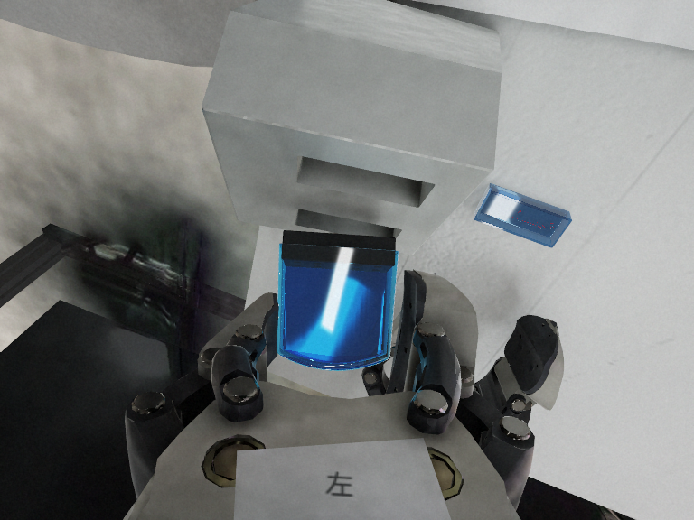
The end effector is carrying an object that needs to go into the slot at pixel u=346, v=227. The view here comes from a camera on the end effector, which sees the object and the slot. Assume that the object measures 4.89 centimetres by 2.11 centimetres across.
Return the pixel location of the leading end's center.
(338, 237)
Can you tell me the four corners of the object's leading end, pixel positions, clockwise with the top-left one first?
(283, 228), (396, 236), (388, 245), (285, 238)
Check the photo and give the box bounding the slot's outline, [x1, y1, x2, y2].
[295, 208, 402, 244]
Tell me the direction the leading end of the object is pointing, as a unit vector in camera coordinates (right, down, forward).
[0.05, -0.98, 0.19]
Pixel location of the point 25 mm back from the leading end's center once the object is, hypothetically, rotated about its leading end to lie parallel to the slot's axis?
(328, 293)
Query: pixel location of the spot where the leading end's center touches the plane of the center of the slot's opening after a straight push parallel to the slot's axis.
(343, 209)
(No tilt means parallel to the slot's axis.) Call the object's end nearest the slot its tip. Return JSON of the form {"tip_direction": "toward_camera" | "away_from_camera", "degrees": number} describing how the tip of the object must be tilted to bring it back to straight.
{"tip_direction": "away_from_camera", "degrees": 5}
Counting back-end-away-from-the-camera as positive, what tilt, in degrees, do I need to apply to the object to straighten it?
-5 degrees
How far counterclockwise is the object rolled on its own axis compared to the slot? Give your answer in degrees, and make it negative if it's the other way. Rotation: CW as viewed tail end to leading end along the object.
2
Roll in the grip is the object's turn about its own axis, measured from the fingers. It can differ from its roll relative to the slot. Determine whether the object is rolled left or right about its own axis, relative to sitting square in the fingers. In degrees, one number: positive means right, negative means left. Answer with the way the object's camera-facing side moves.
2
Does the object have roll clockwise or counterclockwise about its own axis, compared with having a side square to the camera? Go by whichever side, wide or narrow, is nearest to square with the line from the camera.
clockwise
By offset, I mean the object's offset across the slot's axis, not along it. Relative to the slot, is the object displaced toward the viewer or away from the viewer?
Toward the viewer
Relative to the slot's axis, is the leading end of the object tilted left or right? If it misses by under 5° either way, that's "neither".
left
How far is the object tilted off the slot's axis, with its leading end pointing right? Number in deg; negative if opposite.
-7
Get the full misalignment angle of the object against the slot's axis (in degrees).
9
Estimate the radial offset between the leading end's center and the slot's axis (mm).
21.4
